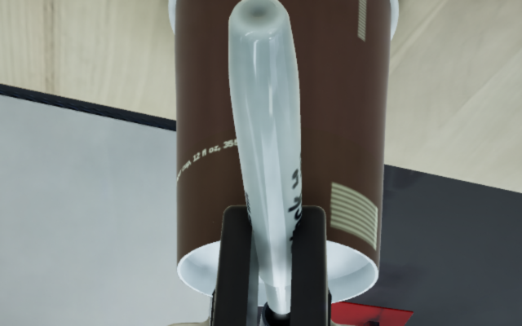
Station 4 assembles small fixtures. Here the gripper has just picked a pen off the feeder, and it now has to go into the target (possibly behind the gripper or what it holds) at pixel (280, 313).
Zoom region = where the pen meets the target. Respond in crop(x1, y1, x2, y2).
crop(230, 226, 330, 326)
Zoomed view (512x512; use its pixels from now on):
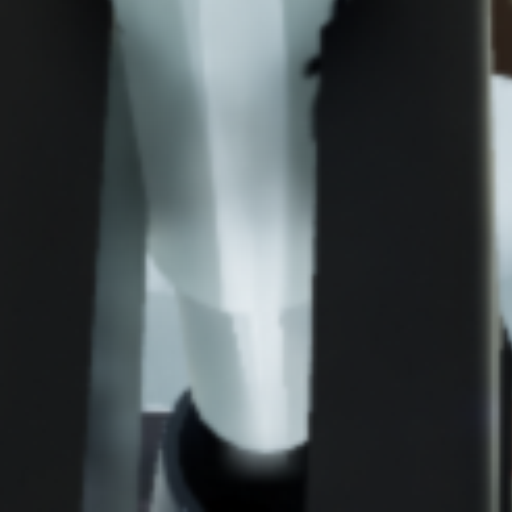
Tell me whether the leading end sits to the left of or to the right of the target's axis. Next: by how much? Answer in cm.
0.1 cm left
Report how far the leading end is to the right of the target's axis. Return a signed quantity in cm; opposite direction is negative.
-0.1
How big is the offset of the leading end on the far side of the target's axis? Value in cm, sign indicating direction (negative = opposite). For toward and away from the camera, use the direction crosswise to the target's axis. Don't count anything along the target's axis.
-0.2
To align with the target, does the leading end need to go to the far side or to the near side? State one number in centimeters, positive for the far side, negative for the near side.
0.2
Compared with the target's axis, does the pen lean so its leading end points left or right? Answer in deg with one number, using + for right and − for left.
5
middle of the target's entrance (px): (259, 450)
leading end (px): (266, 375)
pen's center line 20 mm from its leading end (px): (256, 248)
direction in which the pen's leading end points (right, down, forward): [0.06, 0.52, 0.85]
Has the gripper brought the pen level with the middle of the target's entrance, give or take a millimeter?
no
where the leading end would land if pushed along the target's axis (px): (245, 477)
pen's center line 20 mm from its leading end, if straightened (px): (293, 249)
